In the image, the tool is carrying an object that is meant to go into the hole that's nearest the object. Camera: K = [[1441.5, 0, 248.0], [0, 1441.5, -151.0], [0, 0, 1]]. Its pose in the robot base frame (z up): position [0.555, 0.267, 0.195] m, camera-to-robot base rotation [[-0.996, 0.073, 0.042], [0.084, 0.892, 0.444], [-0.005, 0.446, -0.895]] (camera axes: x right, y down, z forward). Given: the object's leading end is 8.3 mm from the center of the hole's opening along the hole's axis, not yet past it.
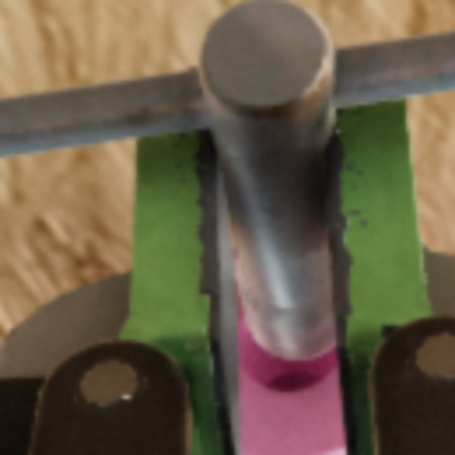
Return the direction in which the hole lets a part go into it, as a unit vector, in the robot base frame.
[0.00, 0.96, -0.26]
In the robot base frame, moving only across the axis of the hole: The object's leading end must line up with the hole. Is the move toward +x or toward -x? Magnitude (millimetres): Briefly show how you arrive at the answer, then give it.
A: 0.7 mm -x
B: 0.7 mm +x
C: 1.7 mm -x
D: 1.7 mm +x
Move to the right ≈ -1.7 mm, along [-1.00, -0.02, -0.06]
Move further from the camera ≈ 0.2 mm, along [0.07, -0.26, -0.96]
x: -1.7 × -1.0 + 0.2 × 0.07 = 1.7 mm
Answer: D
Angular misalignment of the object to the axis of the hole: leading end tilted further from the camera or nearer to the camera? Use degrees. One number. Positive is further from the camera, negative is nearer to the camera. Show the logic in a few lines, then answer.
Leading end at (297, 308)
50 mm back along its center line: (278, 165)
If it were straight, that would be at (271, 74)
The difference has a component of 83.0 px nearer to the camera
At about 7.25 px/mm, that's 83.0 / 7.25 = 11.4 mm
Its rear end leans asin(11.4 / 50) = 13° that way, so its leading end points further from the camera
Answer: 13
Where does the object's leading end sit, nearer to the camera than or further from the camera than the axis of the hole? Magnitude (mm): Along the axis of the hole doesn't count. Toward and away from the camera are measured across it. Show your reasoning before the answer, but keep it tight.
Leading end at (297, 308), hole at (288, 339)
Gap along the axis ≈ 8.3 mm
Pushed straight in, it lands at (301, 339)
Its miss has a component of 1.5 px nearer to the camera
Scale that way ≈ 6.54 px/mm
Offset = 1.5 / 6.54 = 0.2 mm
Answer: 0.2 mm nearer
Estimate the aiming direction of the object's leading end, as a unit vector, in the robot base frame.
[0.01, 0.88, -0.48]
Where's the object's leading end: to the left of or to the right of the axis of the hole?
Right
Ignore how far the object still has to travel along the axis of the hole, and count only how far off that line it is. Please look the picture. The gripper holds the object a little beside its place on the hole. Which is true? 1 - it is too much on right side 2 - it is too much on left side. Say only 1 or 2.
1
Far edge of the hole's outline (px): (283, 290)
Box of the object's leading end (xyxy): [244, 256, 350, 362]
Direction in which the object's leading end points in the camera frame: [0.07, 0.57, 0.82]
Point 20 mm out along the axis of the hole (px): (279, 261)
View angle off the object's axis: 17 deg
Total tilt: 13 deg
